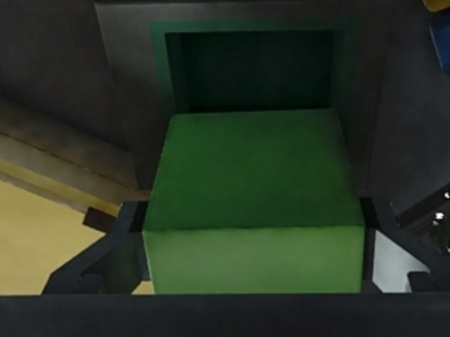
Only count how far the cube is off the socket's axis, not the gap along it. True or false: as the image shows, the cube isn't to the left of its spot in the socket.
True
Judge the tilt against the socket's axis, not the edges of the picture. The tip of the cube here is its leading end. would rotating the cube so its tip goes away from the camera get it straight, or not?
no
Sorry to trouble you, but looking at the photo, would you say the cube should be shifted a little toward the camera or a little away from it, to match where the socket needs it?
toward
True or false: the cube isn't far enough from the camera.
False
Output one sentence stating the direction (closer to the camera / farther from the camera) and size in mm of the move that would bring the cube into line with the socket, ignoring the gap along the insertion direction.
Move it 29 mm closer to the camera.
